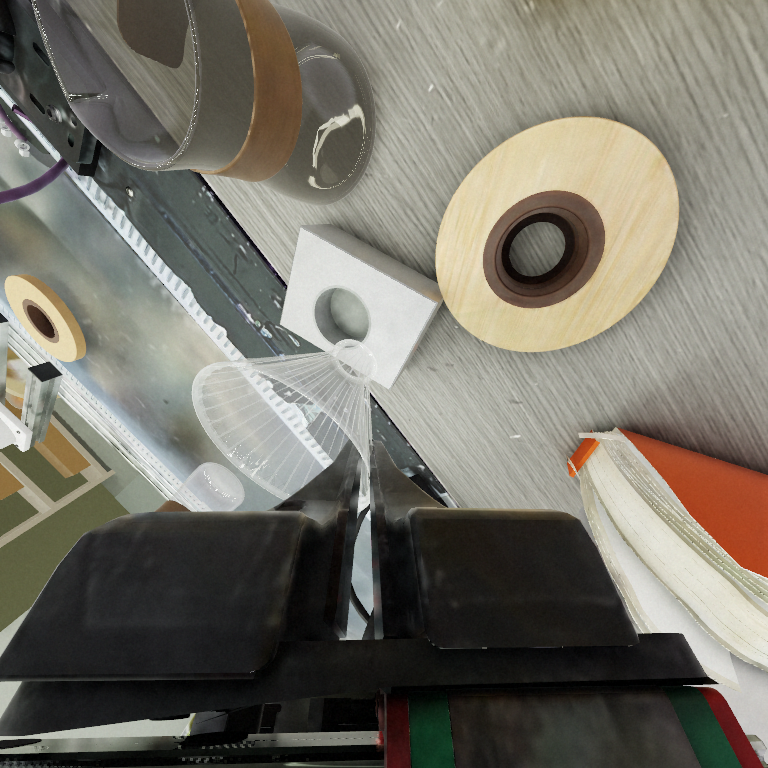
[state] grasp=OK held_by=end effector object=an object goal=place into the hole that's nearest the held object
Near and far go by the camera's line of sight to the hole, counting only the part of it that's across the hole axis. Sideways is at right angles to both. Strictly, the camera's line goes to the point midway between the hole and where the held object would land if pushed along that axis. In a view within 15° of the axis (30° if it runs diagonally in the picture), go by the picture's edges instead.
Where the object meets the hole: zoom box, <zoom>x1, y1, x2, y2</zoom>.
<zoom>190, 240, 460, 510</zoom>
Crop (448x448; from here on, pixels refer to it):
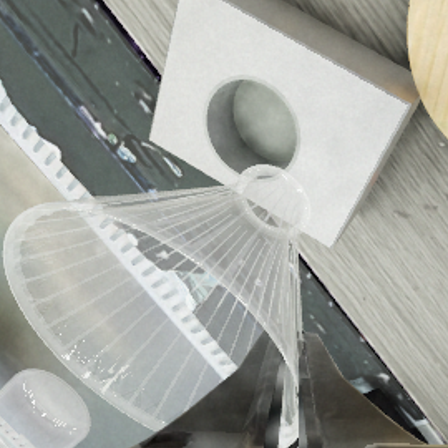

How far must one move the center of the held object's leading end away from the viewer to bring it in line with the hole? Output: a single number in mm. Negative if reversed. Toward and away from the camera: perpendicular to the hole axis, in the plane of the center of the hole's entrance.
10

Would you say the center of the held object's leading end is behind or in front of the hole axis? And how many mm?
10 mm in front

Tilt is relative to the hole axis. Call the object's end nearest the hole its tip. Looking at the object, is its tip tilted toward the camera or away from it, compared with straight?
toward

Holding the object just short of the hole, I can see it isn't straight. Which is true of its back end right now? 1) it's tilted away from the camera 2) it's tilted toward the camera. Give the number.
1

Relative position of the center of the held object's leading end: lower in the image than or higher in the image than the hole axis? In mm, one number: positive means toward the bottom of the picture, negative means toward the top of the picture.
29

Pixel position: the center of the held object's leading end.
[274, 201]

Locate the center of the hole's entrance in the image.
[250, 131]

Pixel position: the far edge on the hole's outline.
[219, 157]

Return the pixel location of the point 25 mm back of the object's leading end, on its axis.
[244, 237]

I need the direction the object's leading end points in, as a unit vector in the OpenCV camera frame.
[0.37, -0.58, 0.73]

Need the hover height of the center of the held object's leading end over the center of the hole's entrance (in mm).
30
